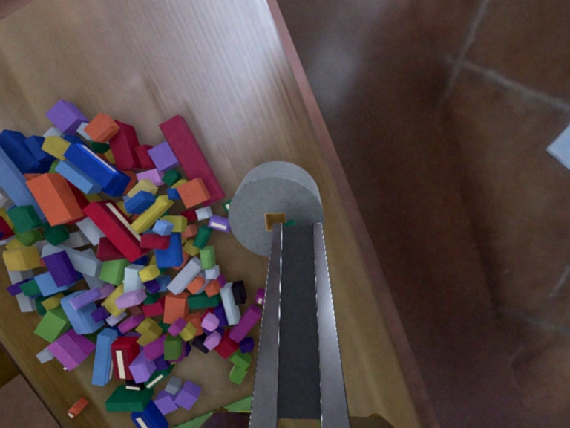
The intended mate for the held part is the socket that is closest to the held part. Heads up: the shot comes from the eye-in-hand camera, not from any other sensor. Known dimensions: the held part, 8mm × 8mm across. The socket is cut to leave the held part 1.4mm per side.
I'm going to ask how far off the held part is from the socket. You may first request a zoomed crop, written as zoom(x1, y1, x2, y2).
zoom(230, 170, 330, 270)
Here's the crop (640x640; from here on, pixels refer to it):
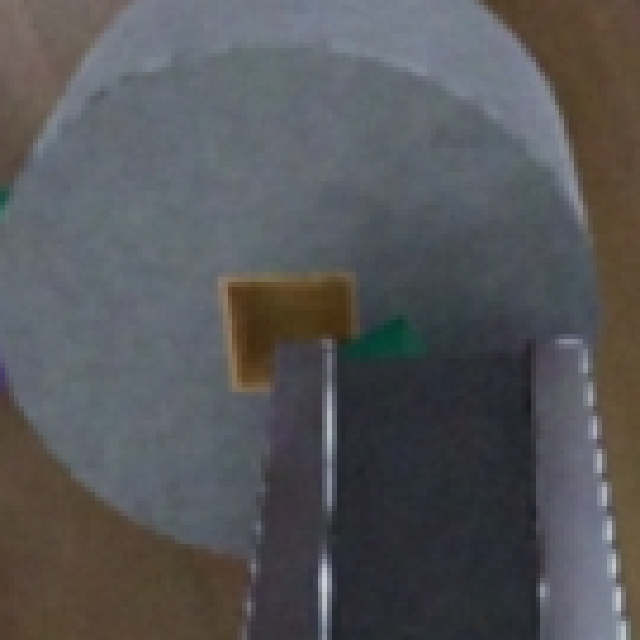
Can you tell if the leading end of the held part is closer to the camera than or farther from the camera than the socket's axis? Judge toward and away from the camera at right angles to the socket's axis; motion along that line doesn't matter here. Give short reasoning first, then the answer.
Leading end at [386, 367], socket at [292, 333]
Gap along the axis ≈ 2.3 mm
Pushed straight in, it lands at [387, 352]
Its miss has a component of 11.2 px farther from the camera
Scale that way ≈ 9.45 px/mm
Offset = 11.2 / 9.45 = 1.2 mm
So: Farther
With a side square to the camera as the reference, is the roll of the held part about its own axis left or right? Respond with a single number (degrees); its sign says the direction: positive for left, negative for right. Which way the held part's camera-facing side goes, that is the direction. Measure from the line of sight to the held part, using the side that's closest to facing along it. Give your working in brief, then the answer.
Across its leading end, its midline runs from [348, 385] to [425, 347]
Square to the camera, that would run from [341, 366] to [431, 367]
So it's rolled about 31° left
So: 31
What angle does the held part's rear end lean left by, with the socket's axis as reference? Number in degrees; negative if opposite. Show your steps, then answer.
Leading end at [386, 367]
10 mm back along its center line: [385, 434]
If it were straight, that would be at [384, 434]
The difference has a component of 1.4 px right
At about 12.12 px/mm, that's 1.4 / 12.12 = 0.1 mm
Its rear end leans asin(0.1 / 10) = 1° that way, so its leading end points left
So: -1
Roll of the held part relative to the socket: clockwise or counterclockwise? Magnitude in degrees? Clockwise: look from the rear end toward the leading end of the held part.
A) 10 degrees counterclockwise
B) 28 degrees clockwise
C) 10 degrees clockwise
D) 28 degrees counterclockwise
D
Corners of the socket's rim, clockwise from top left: [225, 283], [348, 278], [356, 381], [238, 385]
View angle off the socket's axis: 32 degrees
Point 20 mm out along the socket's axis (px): [272, 471]
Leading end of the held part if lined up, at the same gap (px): [290, 347]
